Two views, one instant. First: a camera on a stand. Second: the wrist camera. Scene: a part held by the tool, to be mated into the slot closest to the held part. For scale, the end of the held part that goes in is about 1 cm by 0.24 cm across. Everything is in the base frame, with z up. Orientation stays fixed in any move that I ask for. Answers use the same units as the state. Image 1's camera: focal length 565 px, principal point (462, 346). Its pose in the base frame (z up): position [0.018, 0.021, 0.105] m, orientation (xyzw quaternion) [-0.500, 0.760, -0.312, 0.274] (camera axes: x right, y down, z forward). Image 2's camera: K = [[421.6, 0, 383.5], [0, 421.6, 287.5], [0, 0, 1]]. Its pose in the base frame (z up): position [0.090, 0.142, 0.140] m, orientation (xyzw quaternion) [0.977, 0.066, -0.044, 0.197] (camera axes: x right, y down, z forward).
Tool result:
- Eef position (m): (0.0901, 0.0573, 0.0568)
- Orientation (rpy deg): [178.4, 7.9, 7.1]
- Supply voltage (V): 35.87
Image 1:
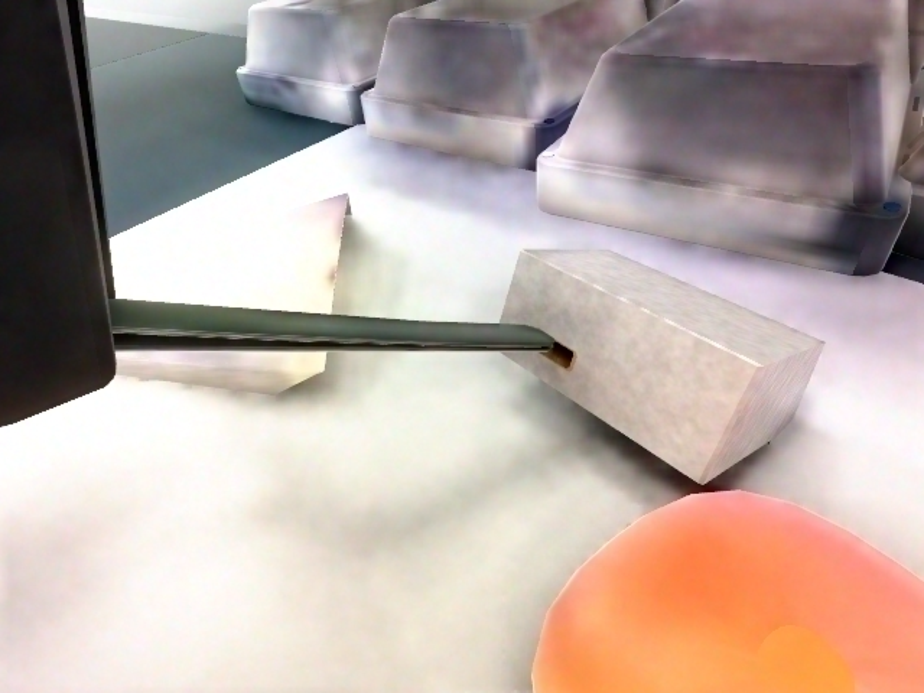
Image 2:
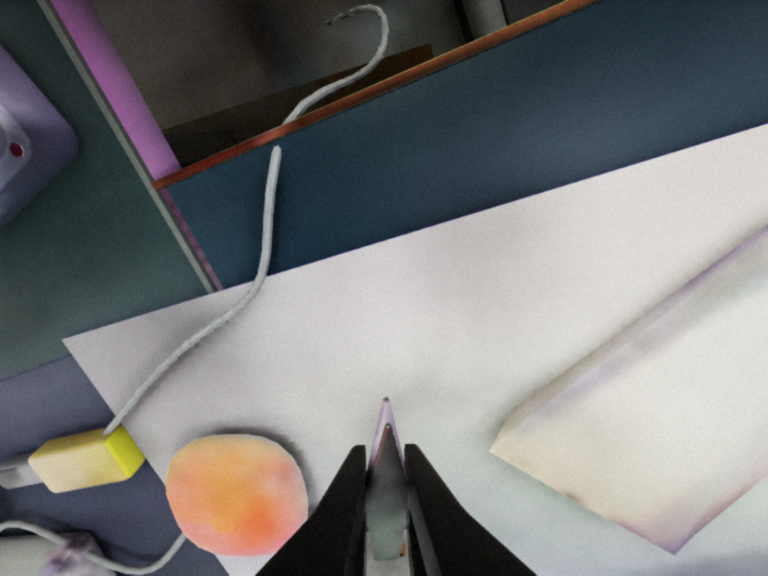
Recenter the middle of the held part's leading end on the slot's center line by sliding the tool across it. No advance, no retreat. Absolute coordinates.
(0.0899, 0.0585, 0.0543)

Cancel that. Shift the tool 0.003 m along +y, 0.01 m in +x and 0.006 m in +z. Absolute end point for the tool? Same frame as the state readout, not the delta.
(0.1001, 0.0603, 0.0628)
